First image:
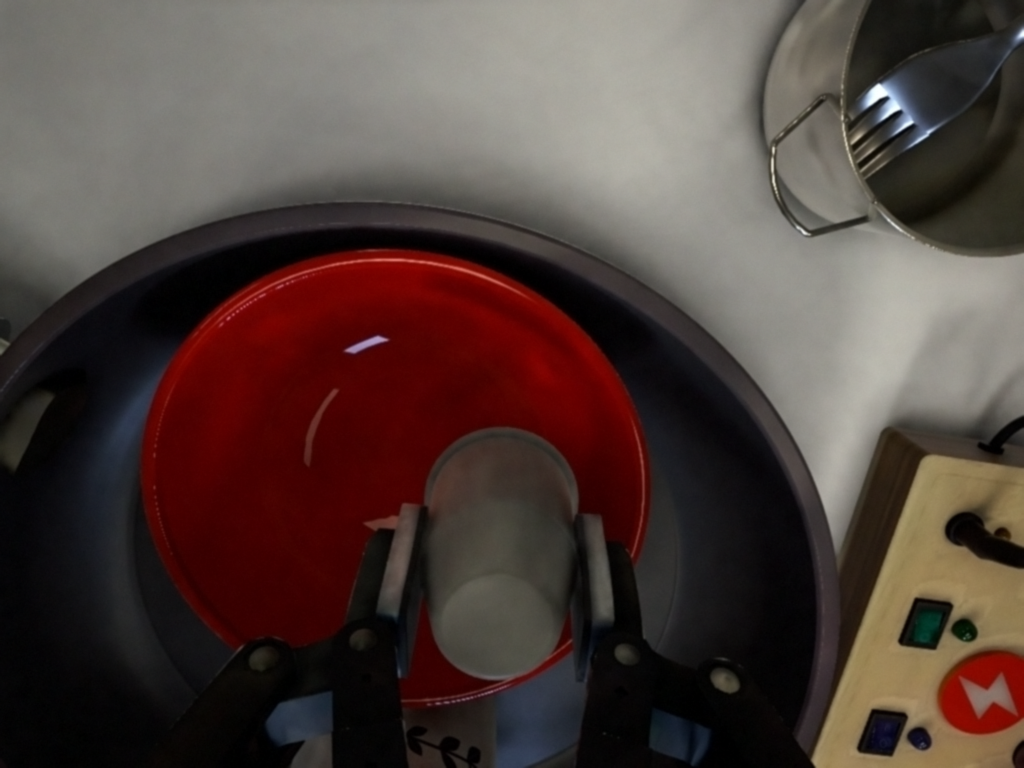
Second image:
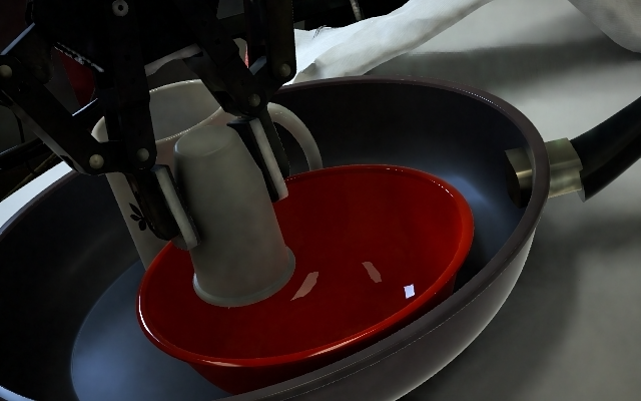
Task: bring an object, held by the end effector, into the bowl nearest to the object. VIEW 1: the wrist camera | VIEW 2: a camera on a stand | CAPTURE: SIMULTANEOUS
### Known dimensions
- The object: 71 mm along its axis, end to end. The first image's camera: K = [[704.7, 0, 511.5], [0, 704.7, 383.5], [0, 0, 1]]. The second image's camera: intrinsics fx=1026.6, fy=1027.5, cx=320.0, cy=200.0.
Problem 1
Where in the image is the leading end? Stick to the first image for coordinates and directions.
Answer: (501, 498)
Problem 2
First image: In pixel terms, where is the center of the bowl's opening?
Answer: (397, 504)
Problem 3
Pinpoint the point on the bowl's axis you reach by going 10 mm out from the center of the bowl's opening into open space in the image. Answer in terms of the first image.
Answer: (393, 519)
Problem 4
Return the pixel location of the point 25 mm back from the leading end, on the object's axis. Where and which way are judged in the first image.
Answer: (500, 533)
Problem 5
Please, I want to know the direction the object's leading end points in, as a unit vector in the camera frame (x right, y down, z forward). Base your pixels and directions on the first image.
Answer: [0.00, -0.22, 0.98]
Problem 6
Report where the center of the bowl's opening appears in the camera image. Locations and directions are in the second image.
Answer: (301, 251)
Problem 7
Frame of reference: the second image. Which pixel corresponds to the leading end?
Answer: (245, 275)
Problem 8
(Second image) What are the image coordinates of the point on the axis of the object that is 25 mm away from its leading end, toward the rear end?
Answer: (231, 230)
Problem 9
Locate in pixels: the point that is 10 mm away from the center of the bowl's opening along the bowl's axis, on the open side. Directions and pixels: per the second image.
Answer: (295, 233)
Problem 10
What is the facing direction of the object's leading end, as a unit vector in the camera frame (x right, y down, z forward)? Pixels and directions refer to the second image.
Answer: [0.20, 0.83, 0.53]
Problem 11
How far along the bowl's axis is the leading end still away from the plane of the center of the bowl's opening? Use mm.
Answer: 9.3 mm
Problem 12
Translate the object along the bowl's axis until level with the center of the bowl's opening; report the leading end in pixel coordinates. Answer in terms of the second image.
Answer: (251, 292)
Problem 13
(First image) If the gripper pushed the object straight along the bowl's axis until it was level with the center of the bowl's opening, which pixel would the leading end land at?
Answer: (501, 485)
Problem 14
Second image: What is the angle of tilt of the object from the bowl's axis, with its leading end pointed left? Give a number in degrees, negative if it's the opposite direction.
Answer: +2.7
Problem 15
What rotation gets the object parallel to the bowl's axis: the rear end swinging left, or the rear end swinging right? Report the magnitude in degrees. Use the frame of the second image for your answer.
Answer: 2.7° left
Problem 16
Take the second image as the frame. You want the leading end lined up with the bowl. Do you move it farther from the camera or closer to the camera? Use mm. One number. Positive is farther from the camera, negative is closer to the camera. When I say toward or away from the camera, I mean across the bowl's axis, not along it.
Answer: +20.0
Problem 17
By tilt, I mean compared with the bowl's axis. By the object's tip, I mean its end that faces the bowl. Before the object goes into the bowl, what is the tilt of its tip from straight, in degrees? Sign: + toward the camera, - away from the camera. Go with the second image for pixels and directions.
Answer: -4.1°
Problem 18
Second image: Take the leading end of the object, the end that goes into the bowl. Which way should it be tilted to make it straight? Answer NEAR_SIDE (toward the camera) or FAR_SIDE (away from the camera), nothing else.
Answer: NEAR_SIDE
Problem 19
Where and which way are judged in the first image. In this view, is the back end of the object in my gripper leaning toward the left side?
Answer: Yes
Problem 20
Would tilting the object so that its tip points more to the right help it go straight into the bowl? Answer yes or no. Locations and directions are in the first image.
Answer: no
